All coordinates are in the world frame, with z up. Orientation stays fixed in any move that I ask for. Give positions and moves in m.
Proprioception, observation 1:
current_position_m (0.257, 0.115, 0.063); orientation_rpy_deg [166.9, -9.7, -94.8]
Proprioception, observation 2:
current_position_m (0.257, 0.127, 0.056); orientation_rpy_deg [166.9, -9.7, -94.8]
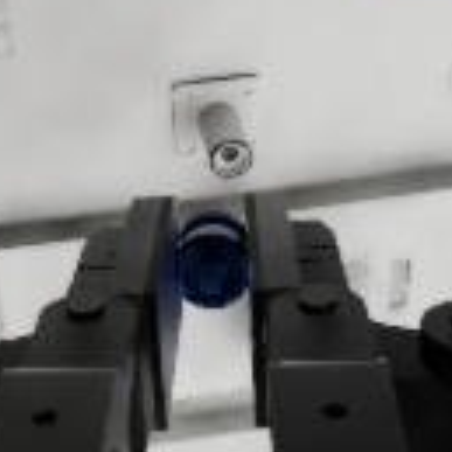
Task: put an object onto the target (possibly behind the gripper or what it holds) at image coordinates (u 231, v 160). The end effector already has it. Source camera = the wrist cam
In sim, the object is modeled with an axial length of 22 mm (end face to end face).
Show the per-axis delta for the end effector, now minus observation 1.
(0.000, 0.012, -0.007)
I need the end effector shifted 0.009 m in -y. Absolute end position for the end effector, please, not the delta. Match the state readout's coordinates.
(0.257, 0.118, 0.056)
